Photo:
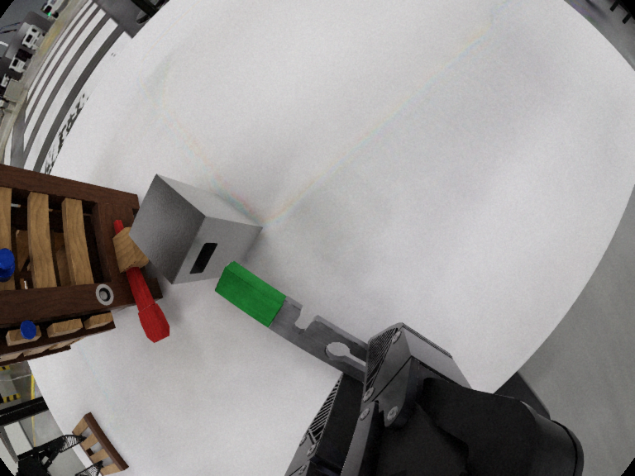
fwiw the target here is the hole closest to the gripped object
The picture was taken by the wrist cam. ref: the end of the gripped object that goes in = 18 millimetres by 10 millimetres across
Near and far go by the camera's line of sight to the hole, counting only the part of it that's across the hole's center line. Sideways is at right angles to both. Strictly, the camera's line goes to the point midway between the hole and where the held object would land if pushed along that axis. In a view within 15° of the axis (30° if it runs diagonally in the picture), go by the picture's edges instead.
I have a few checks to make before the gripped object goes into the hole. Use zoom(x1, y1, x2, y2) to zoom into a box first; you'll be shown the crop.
zoom(130, 200, 330, 400)
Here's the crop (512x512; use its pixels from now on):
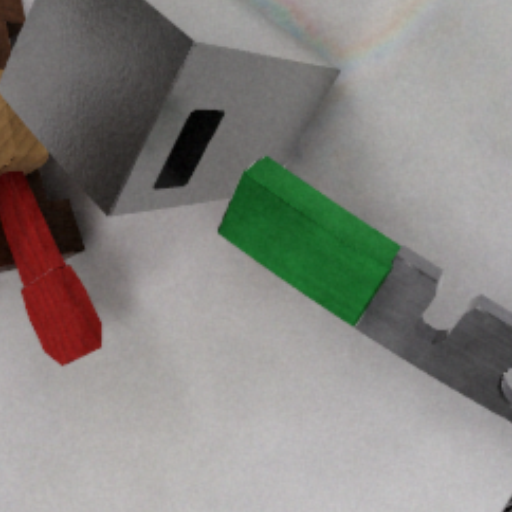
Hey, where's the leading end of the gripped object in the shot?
(239, 193)
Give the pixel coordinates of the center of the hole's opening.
(189, 149)
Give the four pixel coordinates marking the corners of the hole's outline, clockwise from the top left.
(192, 109), (226, 110), (186, 186), (151, 190)
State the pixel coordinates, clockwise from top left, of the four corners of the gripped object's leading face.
(241, 169), (266, 152), (238, 214), (214, 234)
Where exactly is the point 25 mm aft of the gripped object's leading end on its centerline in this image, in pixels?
(338, 262)
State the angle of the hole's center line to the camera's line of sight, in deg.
61
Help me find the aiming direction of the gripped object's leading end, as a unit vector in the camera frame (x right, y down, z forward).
[-0.84, -0.54, 0.04]
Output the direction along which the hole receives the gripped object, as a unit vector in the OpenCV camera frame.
[-0.81, -0.55, 0.21]
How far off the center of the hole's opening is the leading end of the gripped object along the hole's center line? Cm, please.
1.6 cm
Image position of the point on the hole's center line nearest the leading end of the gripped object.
(239, 194)
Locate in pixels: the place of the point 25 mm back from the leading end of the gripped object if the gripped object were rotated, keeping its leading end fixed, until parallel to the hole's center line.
(330, 268)
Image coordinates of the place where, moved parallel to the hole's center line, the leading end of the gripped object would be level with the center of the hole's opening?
(188, 148)
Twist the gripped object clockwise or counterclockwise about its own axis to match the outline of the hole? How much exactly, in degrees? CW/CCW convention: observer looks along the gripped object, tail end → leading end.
15° clockwise
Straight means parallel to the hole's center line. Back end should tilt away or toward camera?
toward
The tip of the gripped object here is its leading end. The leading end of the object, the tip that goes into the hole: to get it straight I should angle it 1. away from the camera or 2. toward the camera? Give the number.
1
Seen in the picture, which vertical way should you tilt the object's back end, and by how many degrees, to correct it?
Down, 5°
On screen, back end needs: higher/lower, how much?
Lower, 5°
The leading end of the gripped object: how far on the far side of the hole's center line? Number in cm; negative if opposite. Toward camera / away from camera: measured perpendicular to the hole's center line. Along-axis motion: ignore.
0.0
